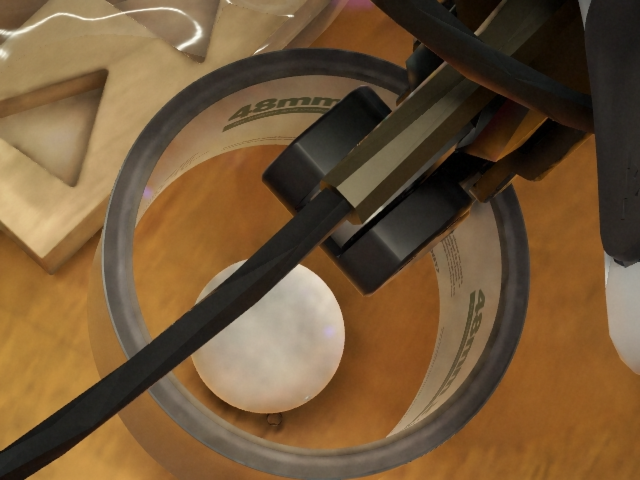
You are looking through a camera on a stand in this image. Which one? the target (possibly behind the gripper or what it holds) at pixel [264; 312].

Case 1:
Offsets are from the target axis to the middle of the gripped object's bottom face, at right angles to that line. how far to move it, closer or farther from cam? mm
farther, 6 mm

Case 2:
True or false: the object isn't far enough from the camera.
True

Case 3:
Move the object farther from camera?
Yes

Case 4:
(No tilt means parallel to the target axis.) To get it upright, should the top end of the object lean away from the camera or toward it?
away

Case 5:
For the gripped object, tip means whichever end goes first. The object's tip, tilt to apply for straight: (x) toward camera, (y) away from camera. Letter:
x

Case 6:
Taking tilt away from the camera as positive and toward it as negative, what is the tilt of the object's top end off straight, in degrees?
-5°

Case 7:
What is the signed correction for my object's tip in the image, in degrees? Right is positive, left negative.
10°

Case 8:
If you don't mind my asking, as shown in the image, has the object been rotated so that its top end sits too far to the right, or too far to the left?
Its top end sits 10° too far to the right.

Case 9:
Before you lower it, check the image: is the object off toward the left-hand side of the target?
No
